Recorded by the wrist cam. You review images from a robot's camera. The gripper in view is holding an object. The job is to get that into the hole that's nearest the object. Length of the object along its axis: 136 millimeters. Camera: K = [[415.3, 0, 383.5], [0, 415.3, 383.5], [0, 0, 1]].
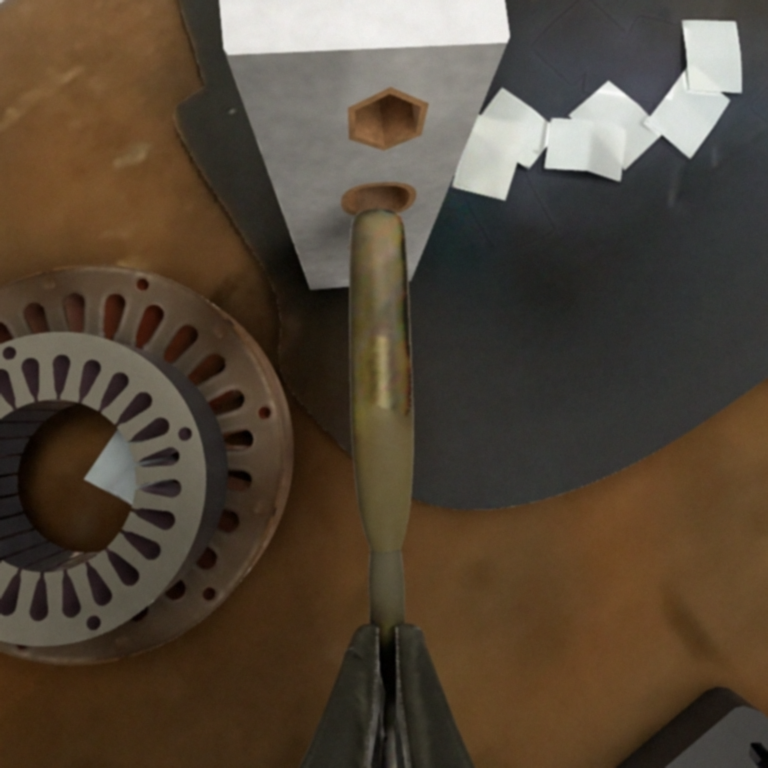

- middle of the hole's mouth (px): (378, 200)
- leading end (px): (377, 215)
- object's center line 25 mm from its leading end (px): (379, 328)
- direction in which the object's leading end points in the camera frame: [-0.02, -1.00, 0.02]
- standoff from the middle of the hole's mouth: 4.1 mm
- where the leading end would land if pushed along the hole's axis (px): (375, 197)

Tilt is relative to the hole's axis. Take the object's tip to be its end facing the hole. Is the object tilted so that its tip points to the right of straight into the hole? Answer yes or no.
yes

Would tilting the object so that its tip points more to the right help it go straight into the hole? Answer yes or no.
no

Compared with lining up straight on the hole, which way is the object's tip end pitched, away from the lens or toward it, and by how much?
Toward the lens, 3°

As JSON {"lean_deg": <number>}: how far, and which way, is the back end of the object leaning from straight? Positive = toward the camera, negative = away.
{"lean_deg": -3}

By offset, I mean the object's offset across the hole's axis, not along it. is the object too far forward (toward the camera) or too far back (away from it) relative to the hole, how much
too far forward, 1.7 mm

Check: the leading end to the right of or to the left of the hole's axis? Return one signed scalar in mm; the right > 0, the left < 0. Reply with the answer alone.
-0.7

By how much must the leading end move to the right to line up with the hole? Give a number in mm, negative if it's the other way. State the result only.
+0.7
